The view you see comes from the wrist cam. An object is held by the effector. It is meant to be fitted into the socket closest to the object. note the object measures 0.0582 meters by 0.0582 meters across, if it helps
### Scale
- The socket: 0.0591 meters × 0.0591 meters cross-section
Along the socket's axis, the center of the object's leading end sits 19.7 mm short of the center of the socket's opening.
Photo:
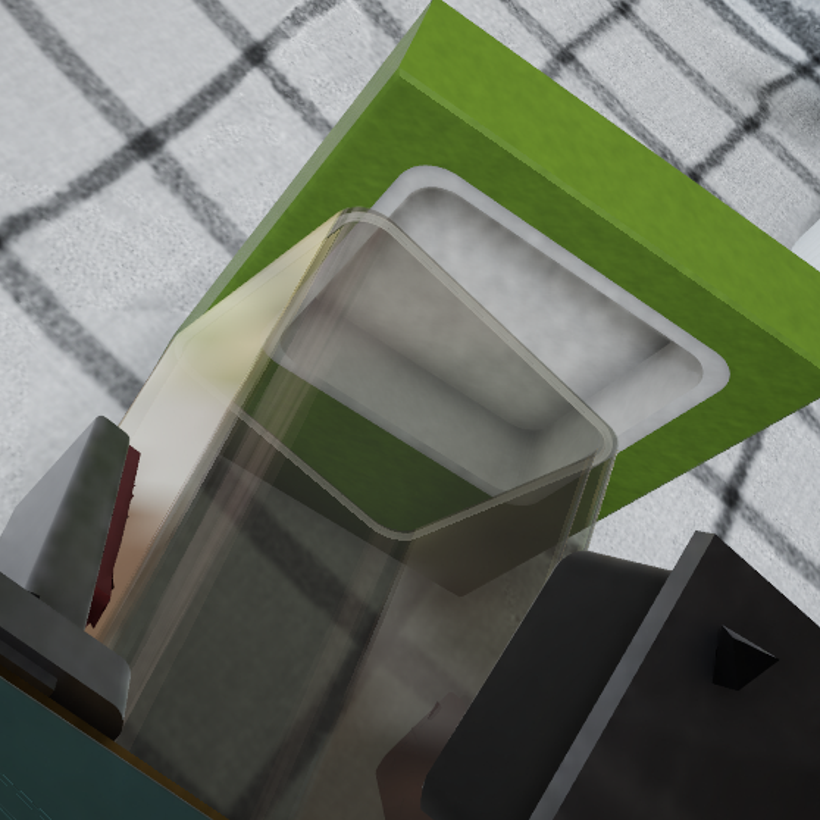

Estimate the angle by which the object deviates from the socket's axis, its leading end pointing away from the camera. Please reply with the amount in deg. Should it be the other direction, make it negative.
3

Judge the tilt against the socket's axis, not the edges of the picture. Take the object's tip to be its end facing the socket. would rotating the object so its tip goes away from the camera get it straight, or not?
no

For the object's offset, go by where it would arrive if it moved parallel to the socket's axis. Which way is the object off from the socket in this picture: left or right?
left

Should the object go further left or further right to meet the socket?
right

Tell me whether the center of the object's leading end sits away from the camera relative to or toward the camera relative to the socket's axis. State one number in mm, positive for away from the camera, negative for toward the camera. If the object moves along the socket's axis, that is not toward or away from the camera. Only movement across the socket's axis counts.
-7

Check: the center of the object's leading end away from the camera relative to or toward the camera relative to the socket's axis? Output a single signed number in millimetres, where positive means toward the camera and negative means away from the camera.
7

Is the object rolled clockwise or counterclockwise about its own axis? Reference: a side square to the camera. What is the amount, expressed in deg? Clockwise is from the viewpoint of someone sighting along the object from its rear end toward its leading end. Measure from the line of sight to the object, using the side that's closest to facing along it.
Clockwise, 25 degrees

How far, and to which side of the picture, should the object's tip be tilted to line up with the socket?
3° to the left

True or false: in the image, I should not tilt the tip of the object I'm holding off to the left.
False

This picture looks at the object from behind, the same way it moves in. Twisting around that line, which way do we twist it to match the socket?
Counterclockwise.

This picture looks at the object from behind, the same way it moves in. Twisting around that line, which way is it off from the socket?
Clockwise.

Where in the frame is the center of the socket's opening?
(477, 358)

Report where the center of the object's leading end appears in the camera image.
(383, 394)

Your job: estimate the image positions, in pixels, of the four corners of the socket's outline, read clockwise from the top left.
(427, 174), (718, 372), (515, 500), (269, 346)

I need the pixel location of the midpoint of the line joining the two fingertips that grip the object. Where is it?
(263, 617)

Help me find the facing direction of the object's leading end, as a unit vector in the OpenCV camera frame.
[0.32, -0.63, 0.70]

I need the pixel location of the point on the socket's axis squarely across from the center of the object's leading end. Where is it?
(449, 444)

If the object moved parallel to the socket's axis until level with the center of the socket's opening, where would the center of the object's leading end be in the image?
(415, 310)
